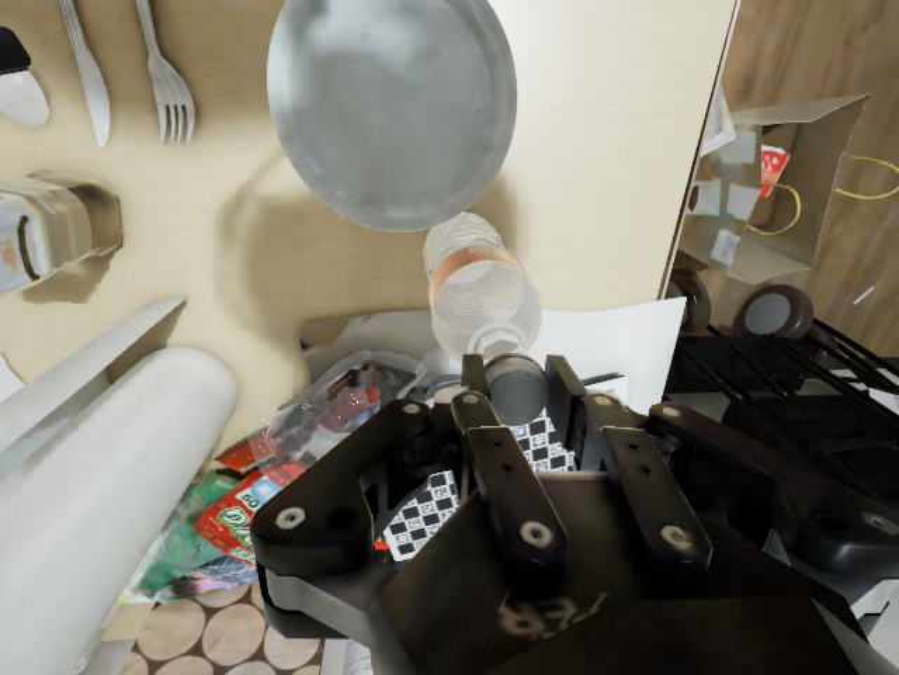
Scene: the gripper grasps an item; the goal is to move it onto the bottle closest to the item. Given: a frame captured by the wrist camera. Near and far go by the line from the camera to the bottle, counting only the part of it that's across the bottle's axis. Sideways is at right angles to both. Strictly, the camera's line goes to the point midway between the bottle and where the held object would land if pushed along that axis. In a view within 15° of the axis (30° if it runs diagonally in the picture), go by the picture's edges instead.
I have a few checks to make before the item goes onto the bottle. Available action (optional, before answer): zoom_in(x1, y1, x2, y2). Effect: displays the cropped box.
zoom_in(420, 270, 600, 450)
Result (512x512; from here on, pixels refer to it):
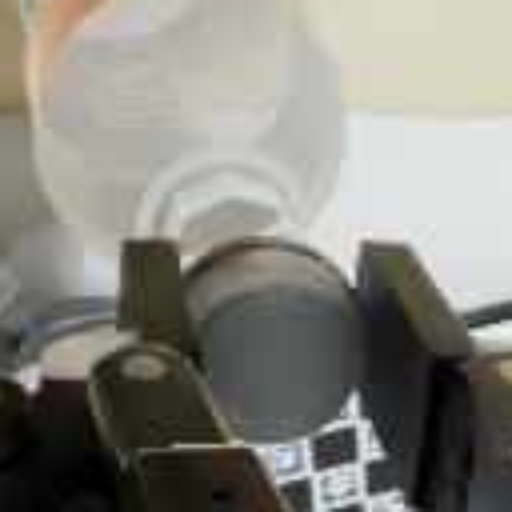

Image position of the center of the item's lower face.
(259, 330)

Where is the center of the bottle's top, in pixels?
(232, 251)

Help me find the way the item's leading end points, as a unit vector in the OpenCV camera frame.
[-0.02, -0.32, 0.95]

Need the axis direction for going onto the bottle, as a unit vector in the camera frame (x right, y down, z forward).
[-0.08, -0.46, 0.88]

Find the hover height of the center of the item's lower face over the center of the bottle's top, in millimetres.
30.5 mm

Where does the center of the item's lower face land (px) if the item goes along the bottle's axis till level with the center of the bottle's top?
(221, 229)

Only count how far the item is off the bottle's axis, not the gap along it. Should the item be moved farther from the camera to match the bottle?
Yes

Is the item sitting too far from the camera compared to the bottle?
No

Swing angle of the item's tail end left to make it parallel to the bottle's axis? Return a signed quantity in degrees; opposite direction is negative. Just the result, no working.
0

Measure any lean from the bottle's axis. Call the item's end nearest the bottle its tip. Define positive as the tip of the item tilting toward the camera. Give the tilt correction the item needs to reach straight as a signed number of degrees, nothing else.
9

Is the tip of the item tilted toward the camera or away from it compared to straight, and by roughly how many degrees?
Away from the camera, 9°
